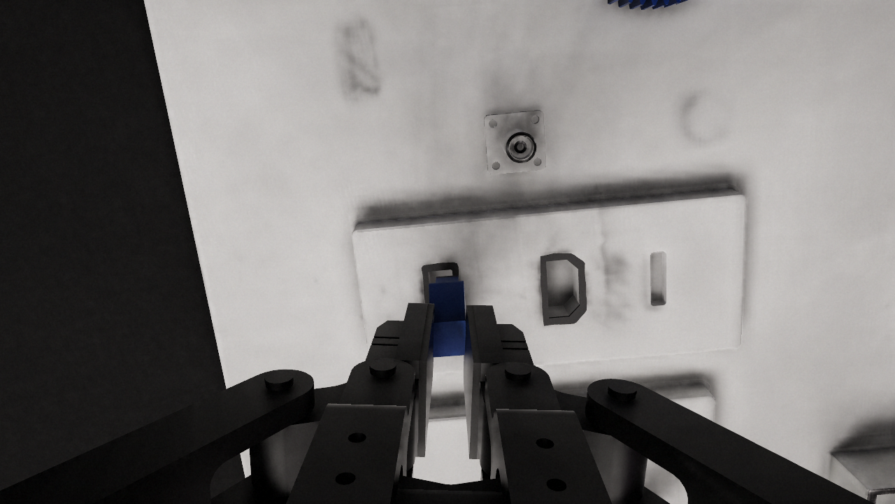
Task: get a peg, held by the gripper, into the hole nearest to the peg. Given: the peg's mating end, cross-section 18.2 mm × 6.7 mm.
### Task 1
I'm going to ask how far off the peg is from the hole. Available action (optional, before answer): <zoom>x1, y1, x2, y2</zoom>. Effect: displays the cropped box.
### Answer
<zoom>390, 230, 510, 350</zoom>
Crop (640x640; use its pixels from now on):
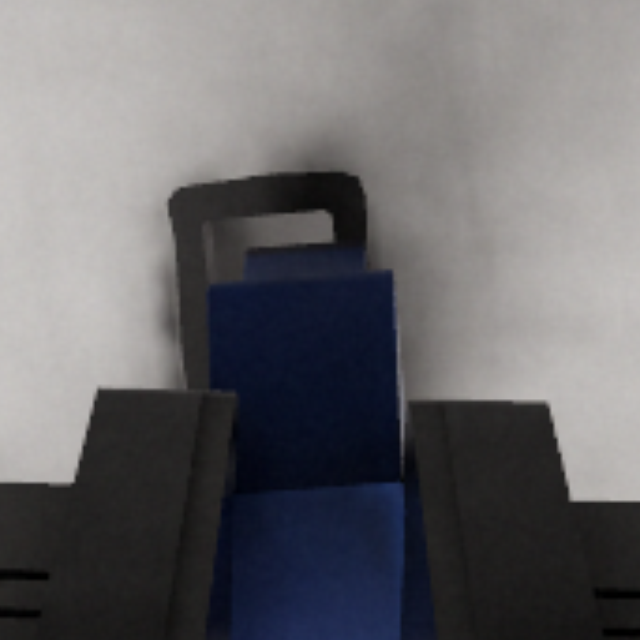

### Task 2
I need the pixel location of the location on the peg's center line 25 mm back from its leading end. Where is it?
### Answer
[315, 574]

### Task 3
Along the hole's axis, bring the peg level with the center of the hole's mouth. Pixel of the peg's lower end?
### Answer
[318, 375]

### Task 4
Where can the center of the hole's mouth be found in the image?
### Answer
[282, 375]

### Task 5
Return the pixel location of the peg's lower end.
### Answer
[318, 399]

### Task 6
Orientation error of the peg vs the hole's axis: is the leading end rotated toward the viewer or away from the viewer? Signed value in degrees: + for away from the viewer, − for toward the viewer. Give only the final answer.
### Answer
1

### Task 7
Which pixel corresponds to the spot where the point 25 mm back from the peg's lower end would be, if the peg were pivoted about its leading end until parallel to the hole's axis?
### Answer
[318, 579]

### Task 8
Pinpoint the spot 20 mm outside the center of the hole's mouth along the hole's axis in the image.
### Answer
[278, 509]

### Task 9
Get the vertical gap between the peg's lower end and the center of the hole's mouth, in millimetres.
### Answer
4 mm

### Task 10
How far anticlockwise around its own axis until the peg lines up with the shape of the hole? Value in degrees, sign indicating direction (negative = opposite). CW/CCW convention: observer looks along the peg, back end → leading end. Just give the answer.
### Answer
1

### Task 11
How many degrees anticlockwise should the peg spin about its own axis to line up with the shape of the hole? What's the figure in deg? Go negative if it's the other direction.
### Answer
1

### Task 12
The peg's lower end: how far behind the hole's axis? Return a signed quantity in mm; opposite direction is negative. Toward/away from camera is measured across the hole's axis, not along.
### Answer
0

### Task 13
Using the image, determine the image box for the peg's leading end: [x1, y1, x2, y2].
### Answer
[244, 239, 390, 554]

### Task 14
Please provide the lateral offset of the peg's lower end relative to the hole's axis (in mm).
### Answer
2 mm
